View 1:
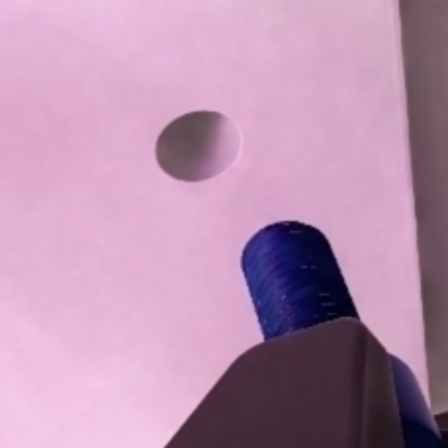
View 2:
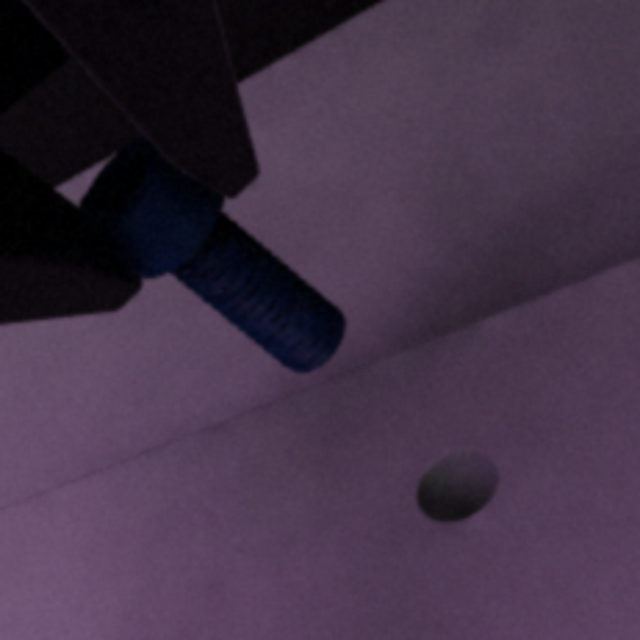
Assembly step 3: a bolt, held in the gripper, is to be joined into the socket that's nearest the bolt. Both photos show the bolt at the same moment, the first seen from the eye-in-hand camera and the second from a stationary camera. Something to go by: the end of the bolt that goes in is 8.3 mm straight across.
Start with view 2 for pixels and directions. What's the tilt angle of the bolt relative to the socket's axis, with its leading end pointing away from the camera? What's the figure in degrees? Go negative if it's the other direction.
-2
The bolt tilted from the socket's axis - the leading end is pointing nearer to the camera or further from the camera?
nearer
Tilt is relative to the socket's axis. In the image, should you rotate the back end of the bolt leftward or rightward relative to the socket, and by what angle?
Rightward, 7°
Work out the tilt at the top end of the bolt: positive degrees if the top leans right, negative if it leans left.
-7°
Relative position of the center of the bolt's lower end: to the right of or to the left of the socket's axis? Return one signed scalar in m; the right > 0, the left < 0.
-0.0007
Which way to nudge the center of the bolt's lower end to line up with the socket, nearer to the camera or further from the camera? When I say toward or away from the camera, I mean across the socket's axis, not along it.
nearer
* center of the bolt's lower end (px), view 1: [285, 255]
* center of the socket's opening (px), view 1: [199, 147]
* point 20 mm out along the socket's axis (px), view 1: [243, 275]
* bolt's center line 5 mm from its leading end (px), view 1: [297, 287]
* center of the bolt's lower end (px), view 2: [314, 340]
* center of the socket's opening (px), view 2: [456, 484]
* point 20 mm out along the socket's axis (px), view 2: [350, 369]
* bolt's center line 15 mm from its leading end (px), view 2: [214, 259]
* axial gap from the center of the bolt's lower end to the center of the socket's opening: 0.0218 m
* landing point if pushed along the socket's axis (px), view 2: [428, 462]
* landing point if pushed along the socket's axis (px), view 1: [231, 116]
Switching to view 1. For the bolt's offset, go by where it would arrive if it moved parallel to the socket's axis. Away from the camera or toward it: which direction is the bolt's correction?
Away from the camera.
